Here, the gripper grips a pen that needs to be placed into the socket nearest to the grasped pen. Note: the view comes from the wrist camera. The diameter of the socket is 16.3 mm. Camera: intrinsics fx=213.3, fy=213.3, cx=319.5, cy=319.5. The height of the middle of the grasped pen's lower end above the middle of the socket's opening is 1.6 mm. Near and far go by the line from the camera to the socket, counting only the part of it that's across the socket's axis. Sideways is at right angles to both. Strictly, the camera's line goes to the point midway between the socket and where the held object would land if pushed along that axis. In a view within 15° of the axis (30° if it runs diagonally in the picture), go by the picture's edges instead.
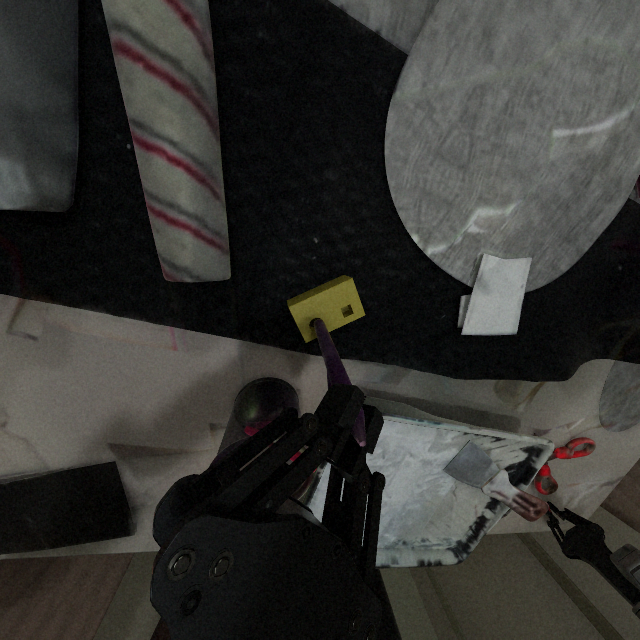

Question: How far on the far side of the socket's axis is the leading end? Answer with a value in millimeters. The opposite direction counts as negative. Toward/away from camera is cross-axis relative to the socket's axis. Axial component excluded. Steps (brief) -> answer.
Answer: Leading end at (318, 323), socket at (316, 325)
Gap along the axis ≈ 1.6 mm
Pushed straight in, it lands at (318, 322)
Its miss has a component of 1.1 px closer to the camera
Scale that way ≈ 0.9 px/mm
Offset = 1.1 / 0.9 = 1.2 mm
Final answer: -1.2
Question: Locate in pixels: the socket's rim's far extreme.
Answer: (320, 331)
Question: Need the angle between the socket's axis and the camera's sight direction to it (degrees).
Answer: 22
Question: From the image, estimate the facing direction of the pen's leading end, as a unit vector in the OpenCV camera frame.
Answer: [-0.12, -0.34, 0.93]
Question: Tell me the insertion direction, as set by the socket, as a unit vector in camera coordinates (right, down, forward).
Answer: [-0.19, -0.30, 0.93]
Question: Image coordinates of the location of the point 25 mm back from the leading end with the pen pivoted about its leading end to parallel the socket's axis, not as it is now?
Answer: (323, 332)
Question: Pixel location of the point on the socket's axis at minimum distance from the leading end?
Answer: (317, 325)
